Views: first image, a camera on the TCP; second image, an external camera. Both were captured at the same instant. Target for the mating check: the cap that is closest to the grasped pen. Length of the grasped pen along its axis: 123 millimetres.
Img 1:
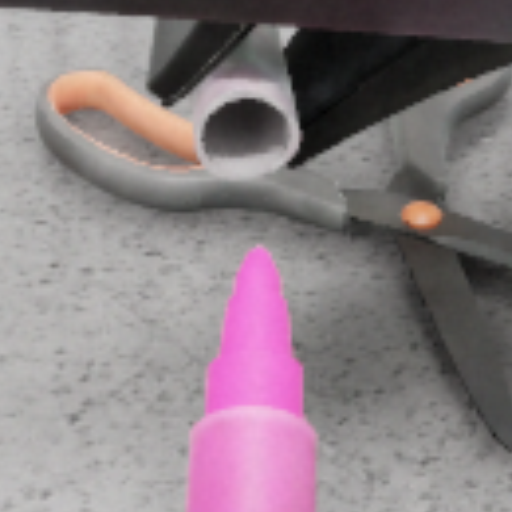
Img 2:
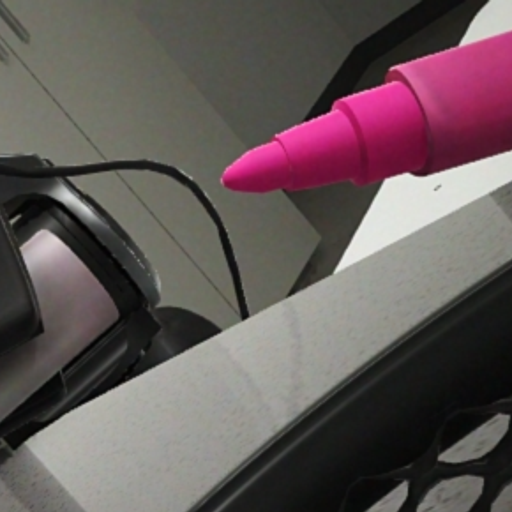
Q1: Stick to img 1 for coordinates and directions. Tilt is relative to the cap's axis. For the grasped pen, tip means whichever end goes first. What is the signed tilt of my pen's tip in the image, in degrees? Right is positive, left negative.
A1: 9°
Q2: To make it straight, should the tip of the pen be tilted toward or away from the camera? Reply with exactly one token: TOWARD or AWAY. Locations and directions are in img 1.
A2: AWAY
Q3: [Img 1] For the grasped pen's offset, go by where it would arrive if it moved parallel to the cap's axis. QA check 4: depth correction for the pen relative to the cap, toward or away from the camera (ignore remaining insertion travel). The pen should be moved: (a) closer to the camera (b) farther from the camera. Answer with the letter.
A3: a
